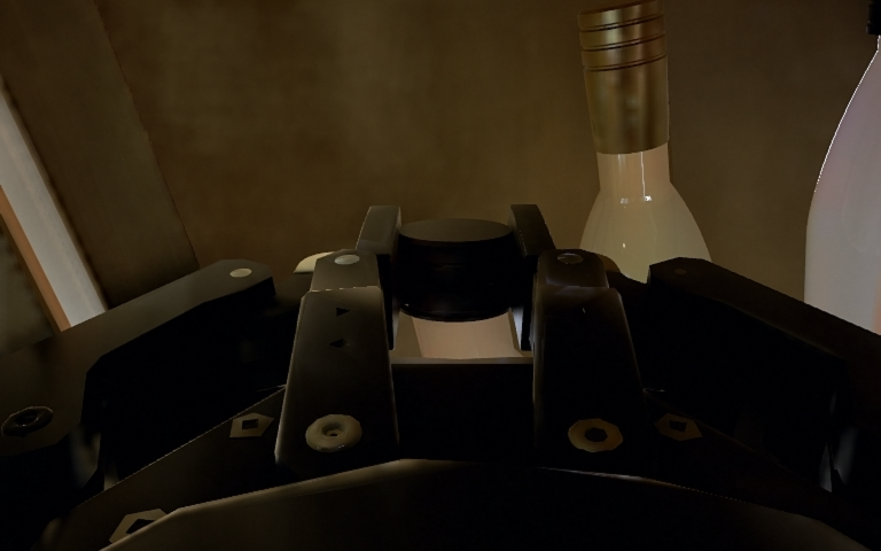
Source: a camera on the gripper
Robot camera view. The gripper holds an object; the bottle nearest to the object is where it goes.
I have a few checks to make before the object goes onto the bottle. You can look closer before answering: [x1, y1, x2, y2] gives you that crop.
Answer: [400, 170, 620, 390]
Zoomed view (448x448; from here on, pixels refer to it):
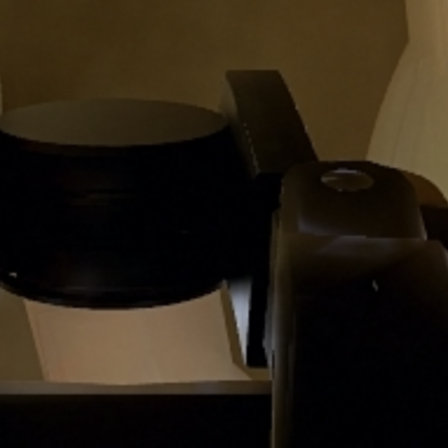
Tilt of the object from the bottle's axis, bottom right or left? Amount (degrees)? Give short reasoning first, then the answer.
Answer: Bottom at [111, 269]
10 mm back along its center line: [110, 191]
If it were straight, that would be at [95, 197]
The difference has a component of 16.7 px right
At about 8.3 px/mm, that's 16.7 / 8.3 = 2.0 mm
Its top leans asin(2.0 / 10) = 12° that way, so its bottom points left
=> 12° left
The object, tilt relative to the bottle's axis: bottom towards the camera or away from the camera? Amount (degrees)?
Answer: 7° towards
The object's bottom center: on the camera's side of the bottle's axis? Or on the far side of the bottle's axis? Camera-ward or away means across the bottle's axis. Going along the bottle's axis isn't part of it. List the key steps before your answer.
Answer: Bottom at [111, 269], bottle at [117, 274]
Gap along the axis ≈ 4.2 mm
Pushed straight on, it lands at [117, 299]
Its miss has a component of 24.0 px towards the camera
Scale that way ≈ 3.57 px/mm
Offset = 24.0 / 3.57 = 6.7 mm
=> camera's side
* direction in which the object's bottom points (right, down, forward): [0.01, 0.96, 0.27]
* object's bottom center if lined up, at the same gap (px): [111, 246]
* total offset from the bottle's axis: 6.8 mm
